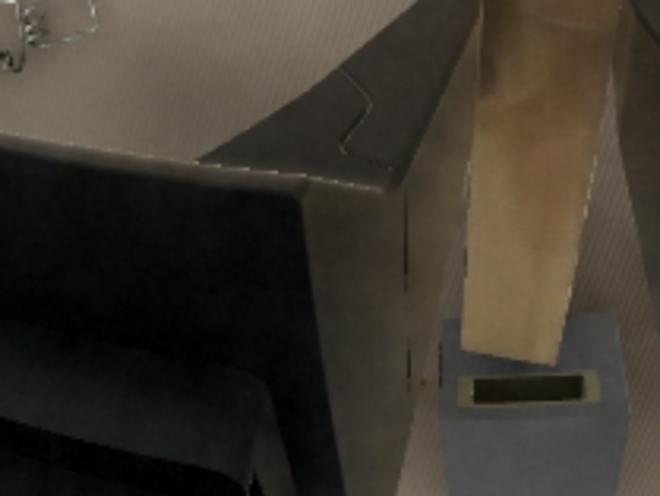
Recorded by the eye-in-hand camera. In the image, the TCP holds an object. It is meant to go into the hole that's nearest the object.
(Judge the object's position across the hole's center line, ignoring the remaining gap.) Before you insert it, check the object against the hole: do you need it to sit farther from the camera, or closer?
Closer
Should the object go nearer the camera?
Yes
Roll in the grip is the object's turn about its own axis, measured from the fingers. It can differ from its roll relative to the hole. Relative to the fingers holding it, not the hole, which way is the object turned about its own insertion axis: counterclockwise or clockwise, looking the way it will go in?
Clockwise
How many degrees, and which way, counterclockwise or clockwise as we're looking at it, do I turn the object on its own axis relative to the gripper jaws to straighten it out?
9 degrees counterclockwise
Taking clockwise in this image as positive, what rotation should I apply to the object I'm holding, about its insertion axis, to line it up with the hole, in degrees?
-12°
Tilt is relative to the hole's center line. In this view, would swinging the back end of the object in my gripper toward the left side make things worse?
No
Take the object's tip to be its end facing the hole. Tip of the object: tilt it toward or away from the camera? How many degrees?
Toward, 5°
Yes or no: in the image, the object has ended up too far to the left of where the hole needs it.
Yes
